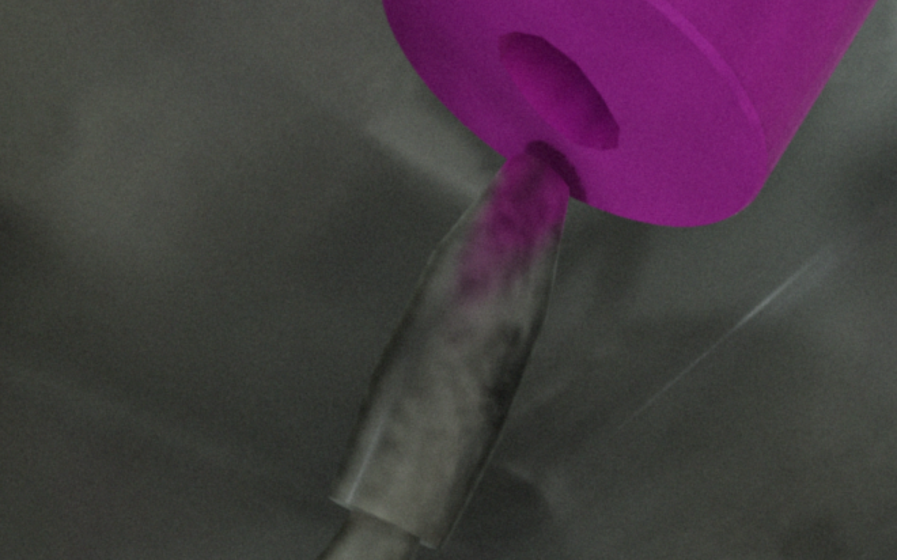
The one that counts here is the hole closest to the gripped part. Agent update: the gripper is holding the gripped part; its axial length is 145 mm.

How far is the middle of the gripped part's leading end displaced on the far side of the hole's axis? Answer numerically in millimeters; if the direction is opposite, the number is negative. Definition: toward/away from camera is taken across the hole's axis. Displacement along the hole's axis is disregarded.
9

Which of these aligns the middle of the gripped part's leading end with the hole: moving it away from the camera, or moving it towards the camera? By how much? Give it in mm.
towards, 9 mm

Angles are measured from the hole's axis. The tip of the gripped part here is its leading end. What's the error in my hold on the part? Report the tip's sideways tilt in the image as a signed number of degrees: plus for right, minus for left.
-9°

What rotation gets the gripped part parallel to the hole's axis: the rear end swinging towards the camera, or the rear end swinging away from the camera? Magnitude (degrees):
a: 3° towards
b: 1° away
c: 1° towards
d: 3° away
d

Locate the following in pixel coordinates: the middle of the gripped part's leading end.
(540, 175)

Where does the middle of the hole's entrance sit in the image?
(559, 94)

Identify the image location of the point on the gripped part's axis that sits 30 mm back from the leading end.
(408, 476)

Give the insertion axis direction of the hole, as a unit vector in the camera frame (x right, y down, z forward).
[0.54, -0.83, 0.15]

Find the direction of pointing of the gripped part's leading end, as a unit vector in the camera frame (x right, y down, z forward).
[0.40, -0.90, 0.19]

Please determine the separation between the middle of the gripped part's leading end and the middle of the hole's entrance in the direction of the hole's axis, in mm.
3 mm

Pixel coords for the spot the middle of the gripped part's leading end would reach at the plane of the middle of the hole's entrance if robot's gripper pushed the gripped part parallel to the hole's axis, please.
(557, 150)

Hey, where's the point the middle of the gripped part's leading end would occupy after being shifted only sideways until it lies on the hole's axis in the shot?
(541, 121)
